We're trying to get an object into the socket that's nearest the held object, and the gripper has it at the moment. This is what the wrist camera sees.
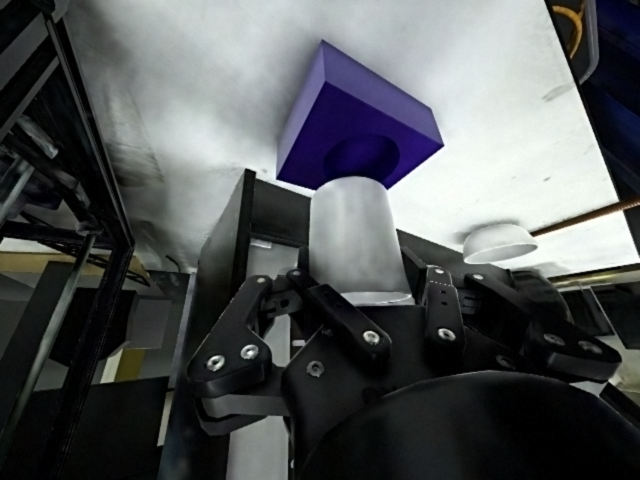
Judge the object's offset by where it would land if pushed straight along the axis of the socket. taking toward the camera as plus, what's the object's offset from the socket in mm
-2 mm
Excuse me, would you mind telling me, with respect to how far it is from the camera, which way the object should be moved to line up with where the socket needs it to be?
Nearer the camera
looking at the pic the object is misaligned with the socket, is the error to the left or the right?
to the left
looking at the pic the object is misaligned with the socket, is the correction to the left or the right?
to the right
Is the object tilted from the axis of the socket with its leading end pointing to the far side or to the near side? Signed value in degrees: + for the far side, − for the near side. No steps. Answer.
-1
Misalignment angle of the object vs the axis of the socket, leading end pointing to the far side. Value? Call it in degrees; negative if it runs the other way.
-1
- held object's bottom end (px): (348, 198)
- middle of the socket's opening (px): (360, 165)
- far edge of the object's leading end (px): (351, 215)
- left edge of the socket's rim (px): (323, 172)
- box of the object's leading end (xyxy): [312, 174, 385, 215]
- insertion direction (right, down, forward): [-0.04, -0.92, 0.40]
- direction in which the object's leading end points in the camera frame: [-0.02, -0.92, 0.38]
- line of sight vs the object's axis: 57°
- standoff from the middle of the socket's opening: 30 mm
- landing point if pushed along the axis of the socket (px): (345, 170)
